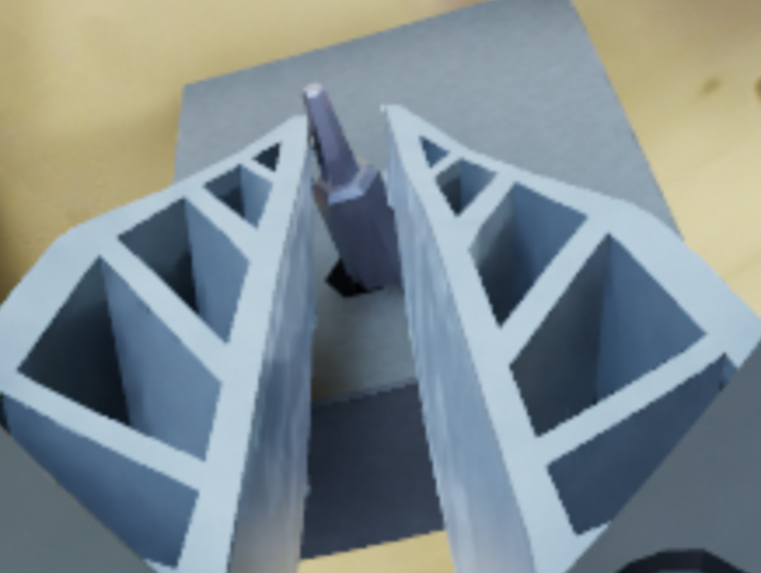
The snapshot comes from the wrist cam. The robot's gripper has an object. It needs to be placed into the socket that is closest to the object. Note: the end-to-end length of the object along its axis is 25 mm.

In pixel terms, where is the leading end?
(382, 270)
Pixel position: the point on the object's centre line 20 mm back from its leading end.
(321, 126)
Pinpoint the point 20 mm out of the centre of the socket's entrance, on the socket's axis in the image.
(305, 126)
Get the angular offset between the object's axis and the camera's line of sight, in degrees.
49.3°
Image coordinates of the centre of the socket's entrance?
(361, 271)
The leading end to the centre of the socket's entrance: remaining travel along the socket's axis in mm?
1 mm
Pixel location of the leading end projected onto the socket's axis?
(359, 267)
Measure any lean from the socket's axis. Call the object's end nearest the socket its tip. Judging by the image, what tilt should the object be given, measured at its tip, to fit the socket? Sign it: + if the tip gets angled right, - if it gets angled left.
-1.8°
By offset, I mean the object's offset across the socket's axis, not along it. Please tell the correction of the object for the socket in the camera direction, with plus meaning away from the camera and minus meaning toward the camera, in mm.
+2 mm
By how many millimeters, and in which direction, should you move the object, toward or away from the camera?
2 mm away from the camera
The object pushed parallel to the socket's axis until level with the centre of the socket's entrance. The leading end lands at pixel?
(384, 274)
